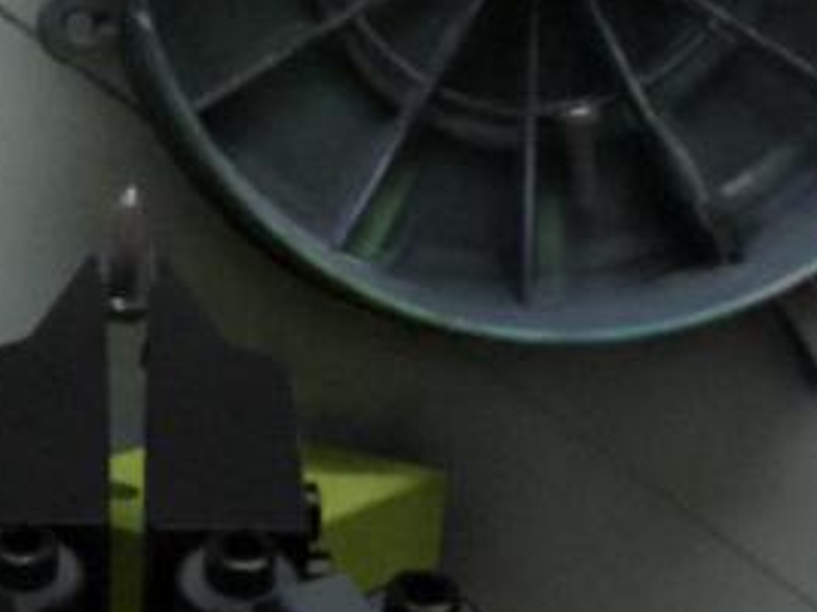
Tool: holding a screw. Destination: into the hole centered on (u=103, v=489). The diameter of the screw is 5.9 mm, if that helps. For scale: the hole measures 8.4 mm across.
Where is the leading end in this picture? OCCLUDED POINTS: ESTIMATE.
(117, 322)
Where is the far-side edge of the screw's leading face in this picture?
(117, 318)
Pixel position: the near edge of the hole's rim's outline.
(103, 499)
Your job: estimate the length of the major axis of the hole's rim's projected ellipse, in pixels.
73 px
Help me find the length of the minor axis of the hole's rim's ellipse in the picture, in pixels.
19 px
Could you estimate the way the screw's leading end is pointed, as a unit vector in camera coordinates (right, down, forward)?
[-0.10, 0.99, 0.14]
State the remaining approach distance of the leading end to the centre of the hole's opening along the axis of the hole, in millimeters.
21.0 mm
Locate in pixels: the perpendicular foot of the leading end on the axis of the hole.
(117, 310)
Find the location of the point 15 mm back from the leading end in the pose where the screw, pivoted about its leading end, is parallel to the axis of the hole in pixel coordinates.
(127, 185)
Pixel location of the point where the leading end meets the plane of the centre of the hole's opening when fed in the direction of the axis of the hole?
(103, 508)
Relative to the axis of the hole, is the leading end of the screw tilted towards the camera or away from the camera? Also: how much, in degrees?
Towards, 2°
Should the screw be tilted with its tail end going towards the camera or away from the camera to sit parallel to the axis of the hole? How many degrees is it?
Towards, 2°
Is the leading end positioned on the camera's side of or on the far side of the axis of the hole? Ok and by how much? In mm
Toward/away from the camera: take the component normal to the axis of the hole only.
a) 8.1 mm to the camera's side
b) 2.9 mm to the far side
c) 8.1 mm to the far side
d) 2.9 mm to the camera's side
a
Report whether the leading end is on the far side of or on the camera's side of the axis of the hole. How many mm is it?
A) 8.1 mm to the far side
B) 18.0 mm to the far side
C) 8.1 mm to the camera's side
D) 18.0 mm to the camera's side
C
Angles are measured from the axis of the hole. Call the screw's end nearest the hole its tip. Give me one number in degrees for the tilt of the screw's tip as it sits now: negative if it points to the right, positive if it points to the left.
+2°
